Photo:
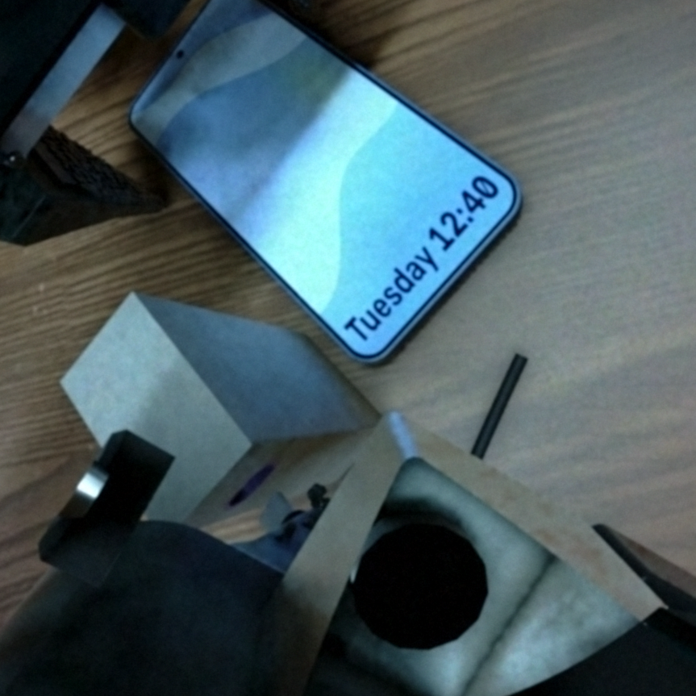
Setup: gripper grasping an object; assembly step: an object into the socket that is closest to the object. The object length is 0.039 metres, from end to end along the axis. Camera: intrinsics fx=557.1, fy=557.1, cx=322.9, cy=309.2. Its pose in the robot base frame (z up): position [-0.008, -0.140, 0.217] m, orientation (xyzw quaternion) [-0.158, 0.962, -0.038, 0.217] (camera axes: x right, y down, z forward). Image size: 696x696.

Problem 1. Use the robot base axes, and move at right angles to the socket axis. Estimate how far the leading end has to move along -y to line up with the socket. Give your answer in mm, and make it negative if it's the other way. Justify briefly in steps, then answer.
Move right ≈ -0.3 mm, along [-0.37, -0.80, -0.48]
Move farther from the camera ≈ -0.4 mm, along [0.20, 0.44, -0.88]
y: -0.3 × -0.8 + -0.4 × 0.44 = 0.1 mm
Answer: -0.1
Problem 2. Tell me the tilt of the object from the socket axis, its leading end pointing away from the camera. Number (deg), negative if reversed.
25
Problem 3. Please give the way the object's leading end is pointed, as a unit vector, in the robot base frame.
[0.90, -0.21, -0.38]
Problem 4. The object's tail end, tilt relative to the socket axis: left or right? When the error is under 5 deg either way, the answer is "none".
none
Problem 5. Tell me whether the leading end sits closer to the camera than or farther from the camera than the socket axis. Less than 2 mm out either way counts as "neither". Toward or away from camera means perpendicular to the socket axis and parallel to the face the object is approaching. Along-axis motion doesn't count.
neither
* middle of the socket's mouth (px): (251, 485)
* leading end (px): (269, 506)
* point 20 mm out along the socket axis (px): (309, 561)
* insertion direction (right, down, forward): [-0.64, -0.66, 0.39]
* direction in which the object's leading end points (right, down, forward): [-0.55, -0.41, 0.73]
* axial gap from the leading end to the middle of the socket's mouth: 6.0 mm
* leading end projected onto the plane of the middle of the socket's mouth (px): (253, 484)
